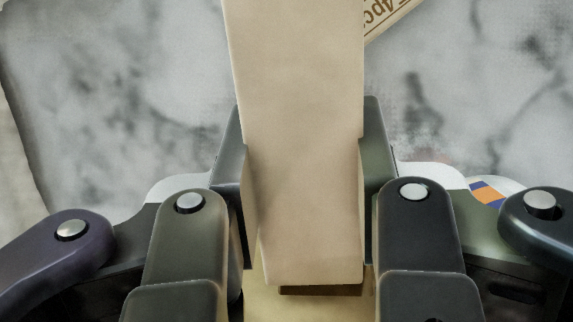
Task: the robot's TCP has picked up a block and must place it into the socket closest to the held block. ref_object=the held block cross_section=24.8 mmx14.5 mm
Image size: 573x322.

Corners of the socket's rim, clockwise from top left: [279, 250], [368, 251], [374, 296], [277, 294]
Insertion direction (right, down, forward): [0.01, 0.77, 0.64]
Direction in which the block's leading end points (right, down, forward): [0.09, 0.82, 0.57]
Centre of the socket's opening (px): [324, 272]
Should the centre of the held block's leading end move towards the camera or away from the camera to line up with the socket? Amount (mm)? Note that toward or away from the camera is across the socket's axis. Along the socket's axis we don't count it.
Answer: 2.0 mm away
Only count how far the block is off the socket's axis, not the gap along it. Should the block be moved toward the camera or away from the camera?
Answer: away from the camera
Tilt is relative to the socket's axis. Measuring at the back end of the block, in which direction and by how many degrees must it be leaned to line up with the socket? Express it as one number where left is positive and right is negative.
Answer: -5°
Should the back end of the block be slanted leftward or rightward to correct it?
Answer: It should be slanted rightward.
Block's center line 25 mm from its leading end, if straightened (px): [317, 197]
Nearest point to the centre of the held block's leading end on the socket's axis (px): [325, 260]
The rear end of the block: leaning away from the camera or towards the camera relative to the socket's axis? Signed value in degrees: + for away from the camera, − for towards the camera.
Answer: 5
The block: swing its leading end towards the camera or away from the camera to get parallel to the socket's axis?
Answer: Away
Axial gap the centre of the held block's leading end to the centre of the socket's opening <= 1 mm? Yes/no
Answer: No
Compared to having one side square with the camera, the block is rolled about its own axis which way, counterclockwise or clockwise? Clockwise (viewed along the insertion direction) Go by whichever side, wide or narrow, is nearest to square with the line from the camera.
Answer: Clockwise
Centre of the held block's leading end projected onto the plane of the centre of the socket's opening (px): [313, 277]
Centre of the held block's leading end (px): [313, 265]
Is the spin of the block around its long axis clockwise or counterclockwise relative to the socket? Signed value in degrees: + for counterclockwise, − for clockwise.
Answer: -1
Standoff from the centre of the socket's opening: 5.2 mm
